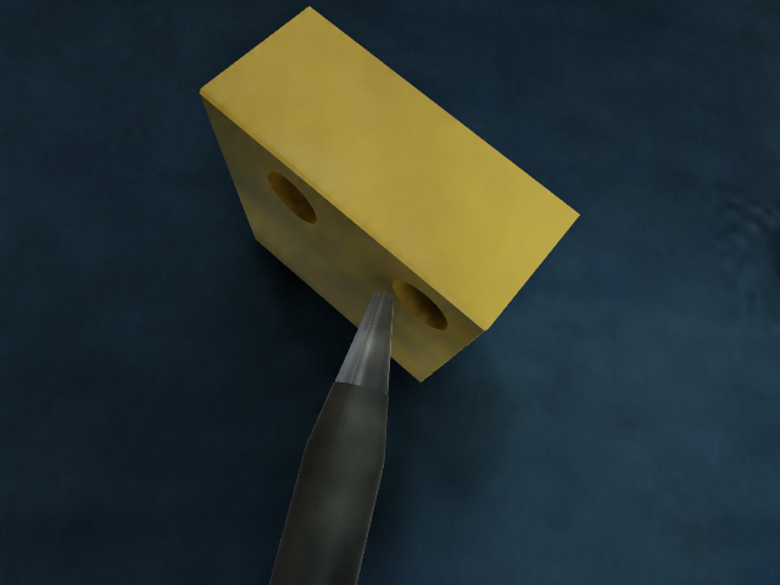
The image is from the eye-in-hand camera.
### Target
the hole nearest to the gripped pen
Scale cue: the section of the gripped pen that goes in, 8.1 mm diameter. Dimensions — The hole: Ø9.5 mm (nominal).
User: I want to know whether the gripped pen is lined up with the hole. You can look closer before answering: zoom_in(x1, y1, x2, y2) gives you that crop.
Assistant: zoom_in(150, 150, 490, 490)
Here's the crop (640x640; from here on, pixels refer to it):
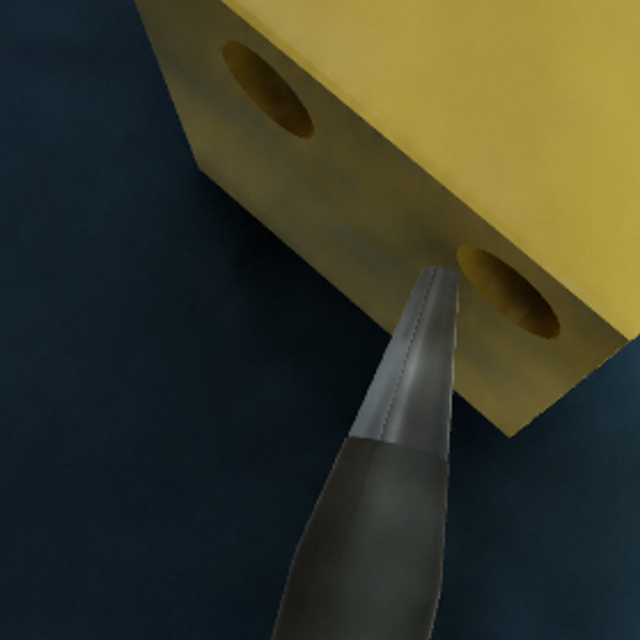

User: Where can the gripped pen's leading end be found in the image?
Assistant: (440, 273)

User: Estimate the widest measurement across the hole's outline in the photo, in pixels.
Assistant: 133 px

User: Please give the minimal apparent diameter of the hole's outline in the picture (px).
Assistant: 43 px

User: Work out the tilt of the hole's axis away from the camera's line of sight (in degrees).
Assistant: 71.4°

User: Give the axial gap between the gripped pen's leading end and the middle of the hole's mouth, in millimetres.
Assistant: 2.0 mm

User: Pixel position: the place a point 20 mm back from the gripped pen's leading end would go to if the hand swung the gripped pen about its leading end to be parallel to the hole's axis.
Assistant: (243, 488)

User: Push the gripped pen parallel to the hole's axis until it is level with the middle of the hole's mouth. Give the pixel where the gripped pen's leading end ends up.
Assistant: (458, 254)

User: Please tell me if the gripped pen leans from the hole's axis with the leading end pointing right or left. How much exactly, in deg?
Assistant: Left, 27.3°

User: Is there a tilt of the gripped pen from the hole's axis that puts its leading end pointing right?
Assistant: No

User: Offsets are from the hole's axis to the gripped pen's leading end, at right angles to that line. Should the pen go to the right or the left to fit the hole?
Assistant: It should go to the right.

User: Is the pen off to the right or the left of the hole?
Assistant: It's off to the left.
